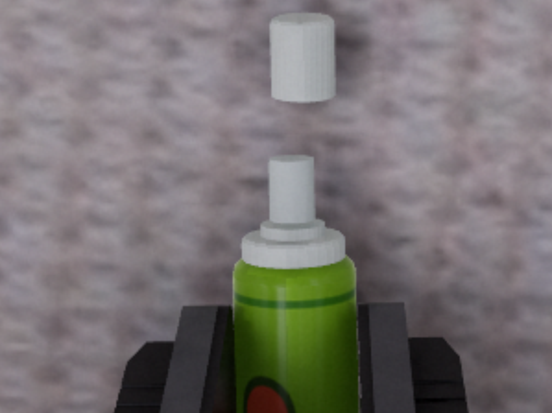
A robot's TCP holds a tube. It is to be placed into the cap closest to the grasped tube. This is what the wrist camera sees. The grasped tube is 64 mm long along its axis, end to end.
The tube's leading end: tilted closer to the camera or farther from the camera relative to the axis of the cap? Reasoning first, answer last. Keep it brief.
Leading end at x=291, y=158
30 mm back along its center line: x=297, y=365
If it were straight, that would be at x=294, y=356
The difference has a component of 10.4 px closer to the camera
At about 2.8 px/mm, that's 10.4 / 2.8 = 3.7 mm
Its rear end leans asin(3.7 / 30) = 7° that way, so its leading end points farther from the camera
Answer: Farther

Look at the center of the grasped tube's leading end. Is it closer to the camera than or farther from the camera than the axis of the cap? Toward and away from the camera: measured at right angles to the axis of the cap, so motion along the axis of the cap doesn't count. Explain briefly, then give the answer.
Leading end at x=291, y=158, cap at x=303, y=94
Gap along the axis ≈ 8.1 mm
Pushed straight in, it lands at x=290, y=102
Its miss has a component of 7.7 px closer to the camera
Scale that way ≈ 1.62 px/mm
Offset = 7.7 / 1.62 = 4.8 mm
Answer: Closer
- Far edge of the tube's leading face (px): x=291, y=154
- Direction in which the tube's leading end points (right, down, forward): [-0.03, -1.00, -0.07]
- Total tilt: 7°
